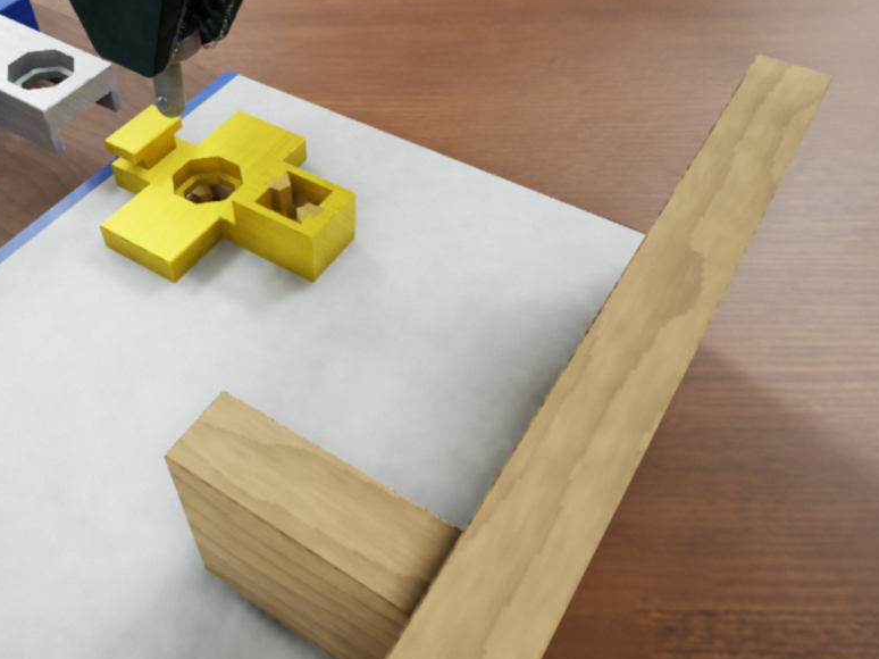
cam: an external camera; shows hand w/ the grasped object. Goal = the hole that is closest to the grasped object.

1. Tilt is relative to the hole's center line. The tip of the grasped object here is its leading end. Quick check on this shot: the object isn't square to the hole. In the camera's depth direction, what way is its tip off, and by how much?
Toward the camera, 4°
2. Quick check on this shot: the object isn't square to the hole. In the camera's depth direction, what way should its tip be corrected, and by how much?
Away from the camera, 4°
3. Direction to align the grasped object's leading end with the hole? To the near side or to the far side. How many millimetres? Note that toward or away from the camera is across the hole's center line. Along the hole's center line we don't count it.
near side, 3.3 mm
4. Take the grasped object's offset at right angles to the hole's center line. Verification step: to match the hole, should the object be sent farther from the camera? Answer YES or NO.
NO
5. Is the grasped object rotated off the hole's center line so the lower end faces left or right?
left
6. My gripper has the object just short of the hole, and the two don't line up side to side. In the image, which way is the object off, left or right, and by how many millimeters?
Left, 4.6 mm
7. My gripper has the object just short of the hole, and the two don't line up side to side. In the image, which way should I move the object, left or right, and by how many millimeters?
Right, 4.6 mm
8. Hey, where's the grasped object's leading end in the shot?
(172,113)
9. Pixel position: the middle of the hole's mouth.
(207,179)
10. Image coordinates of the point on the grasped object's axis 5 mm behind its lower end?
(169,91)
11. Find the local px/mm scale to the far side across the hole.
3.0
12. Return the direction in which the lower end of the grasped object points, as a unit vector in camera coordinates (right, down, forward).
[-0.01, 0.67, 0.75]
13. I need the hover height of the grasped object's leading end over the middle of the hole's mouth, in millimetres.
15.7 mm
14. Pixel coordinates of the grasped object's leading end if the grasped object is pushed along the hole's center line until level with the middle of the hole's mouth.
(184,173)
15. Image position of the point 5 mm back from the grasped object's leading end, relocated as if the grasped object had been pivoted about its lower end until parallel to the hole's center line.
(168,92)
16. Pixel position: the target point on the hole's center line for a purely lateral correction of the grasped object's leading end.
(196,119)
